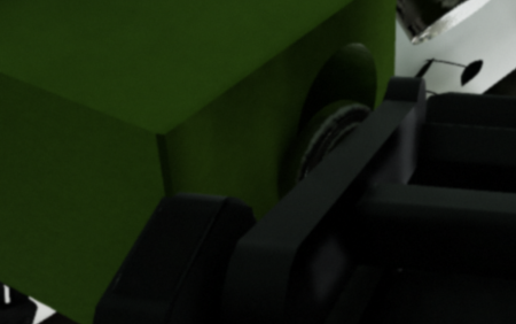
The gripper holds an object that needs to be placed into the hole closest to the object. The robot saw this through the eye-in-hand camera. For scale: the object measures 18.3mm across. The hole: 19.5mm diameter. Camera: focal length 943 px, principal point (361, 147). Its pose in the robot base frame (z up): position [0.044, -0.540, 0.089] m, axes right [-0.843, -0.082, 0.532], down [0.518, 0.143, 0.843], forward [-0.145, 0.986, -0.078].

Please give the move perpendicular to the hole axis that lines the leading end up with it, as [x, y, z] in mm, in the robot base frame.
[-5.7, -0.1, -3.9]

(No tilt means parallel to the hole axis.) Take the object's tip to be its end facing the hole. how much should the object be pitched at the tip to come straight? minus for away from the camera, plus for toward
+4.0°

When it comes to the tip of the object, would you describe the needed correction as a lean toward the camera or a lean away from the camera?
Toward

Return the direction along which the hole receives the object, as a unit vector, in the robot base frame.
[0.50, 0.45, -0.74]

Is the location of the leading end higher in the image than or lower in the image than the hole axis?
lower

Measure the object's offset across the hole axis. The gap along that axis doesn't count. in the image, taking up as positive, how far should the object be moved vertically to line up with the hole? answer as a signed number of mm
+7 mm

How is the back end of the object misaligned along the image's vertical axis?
Tilted down

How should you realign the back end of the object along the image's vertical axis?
Tilt it up
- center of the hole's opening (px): (338, 115)
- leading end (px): (323, 164)
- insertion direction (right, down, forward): [-0.85, -0.30, 0.43]
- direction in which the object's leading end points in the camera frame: [-0.81, -0.32, 0.50]
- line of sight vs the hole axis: 62.3 deg

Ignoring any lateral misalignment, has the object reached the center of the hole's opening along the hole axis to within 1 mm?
yes
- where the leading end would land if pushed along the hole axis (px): (317, 162)
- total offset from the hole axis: 7 mm
